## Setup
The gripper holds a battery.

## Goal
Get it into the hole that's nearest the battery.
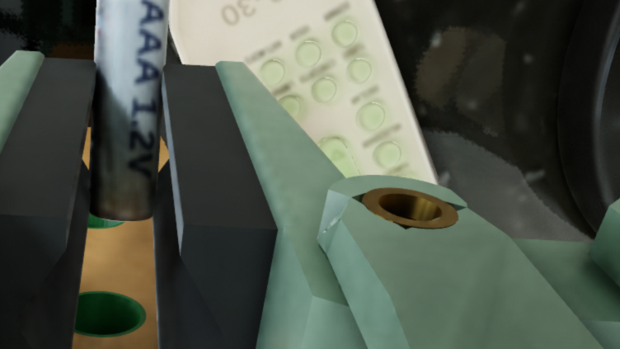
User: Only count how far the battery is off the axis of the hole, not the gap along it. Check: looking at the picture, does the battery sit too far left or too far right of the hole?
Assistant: Too far right
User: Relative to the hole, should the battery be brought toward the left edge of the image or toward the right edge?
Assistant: It should be brought toward the left edge.
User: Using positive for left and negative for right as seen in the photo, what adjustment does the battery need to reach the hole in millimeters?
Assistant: +2 mm
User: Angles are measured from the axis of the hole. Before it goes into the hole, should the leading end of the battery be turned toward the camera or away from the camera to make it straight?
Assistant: away
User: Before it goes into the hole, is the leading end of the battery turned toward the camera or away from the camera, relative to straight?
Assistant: toward
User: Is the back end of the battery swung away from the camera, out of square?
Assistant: Yes
